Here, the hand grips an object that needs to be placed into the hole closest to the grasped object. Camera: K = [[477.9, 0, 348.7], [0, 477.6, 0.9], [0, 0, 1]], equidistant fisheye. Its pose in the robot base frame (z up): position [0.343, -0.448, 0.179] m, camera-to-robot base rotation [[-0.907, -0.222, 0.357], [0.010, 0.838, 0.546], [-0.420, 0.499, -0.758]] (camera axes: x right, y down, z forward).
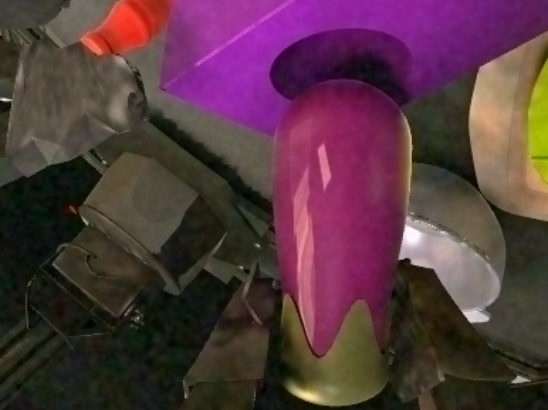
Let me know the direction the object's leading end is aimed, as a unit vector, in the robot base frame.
[0.34, -0.46, -0.82]
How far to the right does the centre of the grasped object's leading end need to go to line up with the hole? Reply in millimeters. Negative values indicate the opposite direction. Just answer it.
-0.5
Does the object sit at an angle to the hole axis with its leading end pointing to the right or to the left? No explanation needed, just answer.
Right
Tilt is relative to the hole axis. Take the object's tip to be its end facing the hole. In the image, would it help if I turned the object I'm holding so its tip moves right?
No
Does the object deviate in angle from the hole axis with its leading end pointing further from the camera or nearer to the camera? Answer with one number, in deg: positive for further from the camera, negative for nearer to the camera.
-12
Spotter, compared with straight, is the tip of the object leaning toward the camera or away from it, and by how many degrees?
Toward the camera, 12°
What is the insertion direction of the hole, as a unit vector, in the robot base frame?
[0.51, -0.27, -0.82]
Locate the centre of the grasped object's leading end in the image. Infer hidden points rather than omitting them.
(345, 82)
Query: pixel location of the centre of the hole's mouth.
(342, 73)
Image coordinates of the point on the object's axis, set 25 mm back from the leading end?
(341, 187)
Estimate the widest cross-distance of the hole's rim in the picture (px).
144
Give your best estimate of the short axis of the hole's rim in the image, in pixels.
78
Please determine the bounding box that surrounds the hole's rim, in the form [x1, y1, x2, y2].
[269, 28, 412, 108]
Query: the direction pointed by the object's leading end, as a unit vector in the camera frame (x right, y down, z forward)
[0.03, -0.87, 0.49]
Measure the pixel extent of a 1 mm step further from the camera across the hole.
2.2
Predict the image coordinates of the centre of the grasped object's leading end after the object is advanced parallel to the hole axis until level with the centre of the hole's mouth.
(344, 73)
